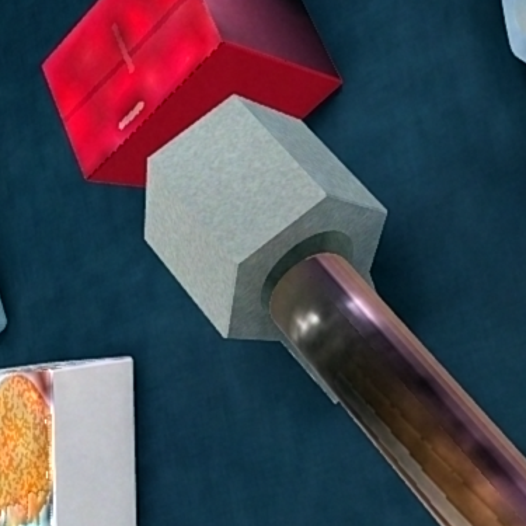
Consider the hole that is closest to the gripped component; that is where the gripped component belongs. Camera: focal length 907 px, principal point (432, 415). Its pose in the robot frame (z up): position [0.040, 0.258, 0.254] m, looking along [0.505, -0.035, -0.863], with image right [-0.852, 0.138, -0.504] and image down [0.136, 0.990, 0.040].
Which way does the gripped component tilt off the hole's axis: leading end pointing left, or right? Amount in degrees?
0 degrees
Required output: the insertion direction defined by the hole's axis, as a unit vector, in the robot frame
[0.60, -0.80, 0.00]
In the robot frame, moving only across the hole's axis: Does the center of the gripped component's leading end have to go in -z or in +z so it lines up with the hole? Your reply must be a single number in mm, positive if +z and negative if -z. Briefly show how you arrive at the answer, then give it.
Move right ≈ 2.3 mm, along [-0.73, -0.55, -0.41]
Move away from the camera ≈ -1.8 mm, along [0.33, 0.25, -0.91]
z: 2.3 × -0.41 + -1.8 × -0.91 = 0.7 mm
So: 0.7
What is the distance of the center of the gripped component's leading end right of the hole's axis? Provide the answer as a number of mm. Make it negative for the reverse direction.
-2.3
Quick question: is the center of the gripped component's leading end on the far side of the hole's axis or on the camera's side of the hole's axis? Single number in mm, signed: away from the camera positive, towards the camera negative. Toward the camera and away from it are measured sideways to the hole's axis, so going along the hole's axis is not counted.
1.8
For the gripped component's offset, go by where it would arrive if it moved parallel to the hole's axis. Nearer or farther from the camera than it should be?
farther
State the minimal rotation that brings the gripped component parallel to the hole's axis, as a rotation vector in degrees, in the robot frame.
[-3, -2, -1]
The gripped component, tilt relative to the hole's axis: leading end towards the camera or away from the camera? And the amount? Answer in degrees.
away, 4 degrees
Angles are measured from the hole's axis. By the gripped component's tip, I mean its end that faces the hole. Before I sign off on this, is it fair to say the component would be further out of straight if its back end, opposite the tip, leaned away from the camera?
No
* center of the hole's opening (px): (308, 275)
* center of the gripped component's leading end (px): (307, 287)
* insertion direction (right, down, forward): [-0.62, -0.71, 0.33]
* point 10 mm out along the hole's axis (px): (331, 301)
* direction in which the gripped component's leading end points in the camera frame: [-0.60, -0.69, 0.40]
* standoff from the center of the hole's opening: 1.5 mm
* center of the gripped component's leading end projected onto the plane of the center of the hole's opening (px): (303, 283)
